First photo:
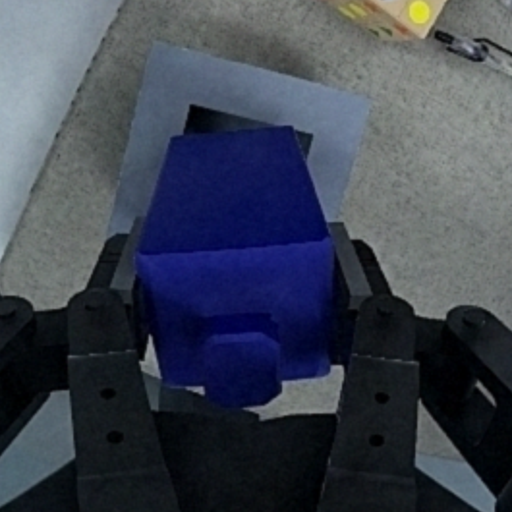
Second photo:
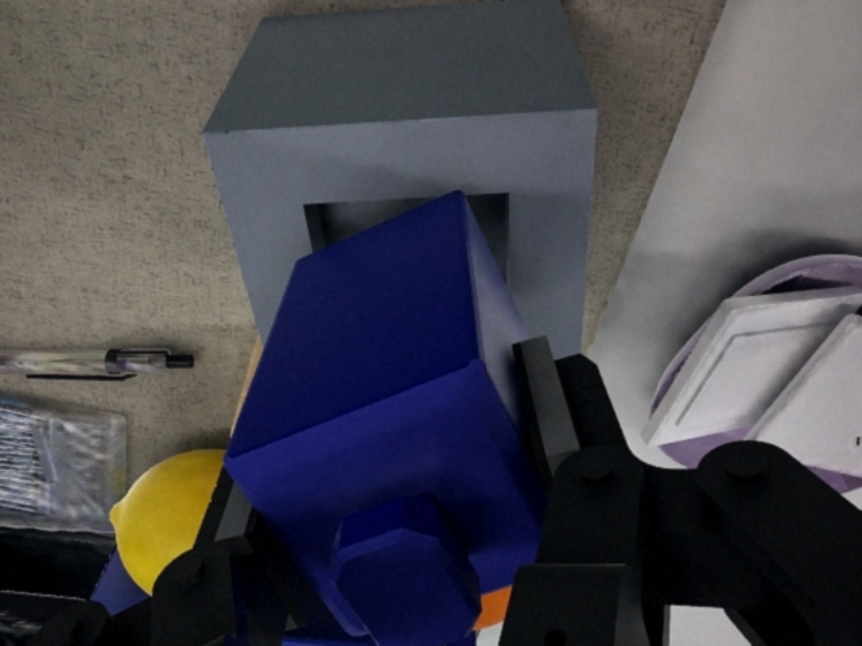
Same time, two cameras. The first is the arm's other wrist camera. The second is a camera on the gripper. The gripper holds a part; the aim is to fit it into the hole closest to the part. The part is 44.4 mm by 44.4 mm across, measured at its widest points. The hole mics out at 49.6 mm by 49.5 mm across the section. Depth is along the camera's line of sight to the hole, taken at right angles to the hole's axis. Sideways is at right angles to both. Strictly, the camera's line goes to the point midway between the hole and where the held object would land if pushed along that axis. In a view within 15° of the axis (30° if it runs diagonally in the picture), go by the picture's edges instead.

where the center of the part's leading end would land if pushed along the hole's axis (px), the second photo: [416, 280]
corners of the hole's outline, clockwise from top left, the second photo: [301, 203], [509, 191], [511, 348], [333, 356]
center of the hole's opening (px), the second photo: [414, 280]
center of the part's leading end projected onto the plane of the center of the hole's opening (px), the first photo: [235, 180]
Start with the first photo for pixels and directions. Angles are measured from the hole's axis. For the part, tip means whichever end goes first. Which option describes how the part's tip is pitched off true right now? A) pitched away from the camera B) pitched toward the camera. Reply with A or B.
B
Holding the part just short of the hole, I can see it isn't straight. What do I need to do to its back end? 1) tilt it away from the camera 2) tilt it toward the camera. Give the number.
2
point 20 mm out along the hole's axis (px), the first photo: [242, 194]
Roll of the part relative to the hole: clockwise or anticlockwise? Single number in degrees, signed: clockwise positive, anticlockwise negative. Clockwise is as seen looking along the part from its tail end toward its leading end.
-21
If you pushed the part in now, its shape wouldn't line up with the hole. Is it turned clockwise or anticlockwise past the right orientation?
It's turned anticlockwise past it.
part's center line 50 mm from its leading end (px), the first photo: [238, 261]
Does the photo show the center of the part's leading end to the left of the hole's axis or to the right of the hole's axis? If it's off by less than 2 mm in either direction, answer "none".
none
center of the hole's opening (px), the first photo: [236, 180]
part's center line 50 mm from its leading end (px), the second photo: [411, 416]
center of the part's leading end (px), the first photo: [237, 186]
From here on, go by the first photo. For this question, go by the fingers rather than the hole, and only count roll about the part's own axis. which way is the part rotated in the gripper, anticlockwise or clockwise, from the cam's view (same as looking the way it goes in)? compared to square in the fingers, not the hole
anticlockwise
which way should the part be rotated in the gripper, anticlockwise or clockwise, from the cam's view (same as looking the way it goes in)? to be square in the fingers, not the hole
clockwise
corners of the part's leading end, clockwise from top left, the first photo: [169, 135], [293, 124], [299, 231], [185, 241]
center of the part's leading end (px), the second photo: [415, 300]
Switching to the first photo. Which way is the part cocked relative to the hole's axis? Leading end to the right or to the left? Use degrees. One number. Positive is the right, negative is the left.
+8
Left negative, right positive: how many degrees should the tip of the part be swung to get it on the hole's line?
-8°
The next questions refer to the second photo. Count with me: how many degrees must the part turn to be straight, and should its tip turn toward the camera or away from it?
12 degrees, toward the camera.
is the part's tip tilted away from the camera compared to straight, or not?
yes
